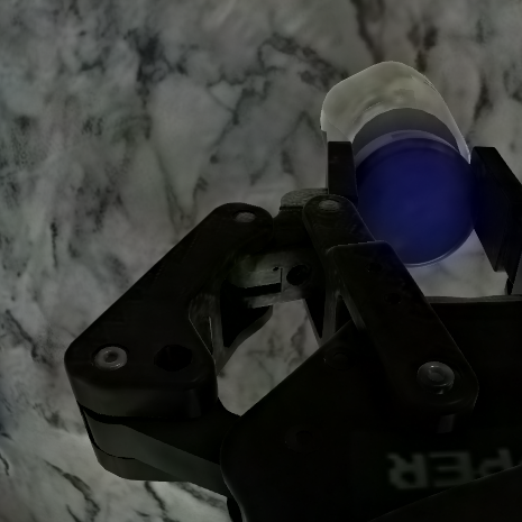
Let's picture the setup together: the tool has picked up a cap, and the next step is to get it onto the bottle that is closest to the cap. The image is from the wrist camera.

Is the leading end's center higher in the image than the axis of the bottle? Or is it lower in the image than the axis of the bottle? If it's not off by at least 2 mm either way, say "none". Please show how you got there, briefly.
Leading end at (406, 190), bottle at (404, 164)
Gap along the axis ≈ 4.5 mm
Pushed straight on, it lands at (405, 188)
Its miss has a component of 24.1 px toward the bottom of the picture
Scale that way ≈ 3.11 px/mm
Offset = 24.1 / 3.11 = 7.7 mm
So: Lower

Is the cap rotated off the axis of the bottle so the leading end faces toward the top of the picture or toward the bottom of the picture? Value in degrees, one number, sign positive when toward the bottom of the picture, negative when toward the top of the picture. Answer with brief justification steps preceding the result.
Leading end at (406, 190)
10 mm back along its center line: (411, 200)
If it were straight, that would be at (408, 196)
The difference has a component of 3.8 px toward the bottom of the picture
At about 3.34 px/mm, that's 3.8 / 3.34 = 1.1 mm
Its rear end leans asin(1.1 / 10) = 6° that way, so its leading end points toward the top of the picture
So: -6

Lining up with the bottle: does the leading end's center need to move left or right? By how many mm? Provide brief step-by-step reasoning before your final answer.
Leading end at (406, 190), bottle at (404, 164)
Gap along the axis ≈ 4.5 mm
Pushed straight on, it lands at (405, 188)
Its miss has a component of 0.8 px right
Scale that way ≈ 3.12 px/mm
Offset = 0.8 / 3.12 = 0.3 mm
So: Left, 0.3 mm
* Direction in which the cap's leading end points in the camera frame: [0.01, -0.20, 0.98]
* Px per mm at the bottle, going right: 3.1
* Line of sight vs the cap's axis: 19°
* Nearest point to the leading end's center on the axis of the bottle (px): (405, 166)
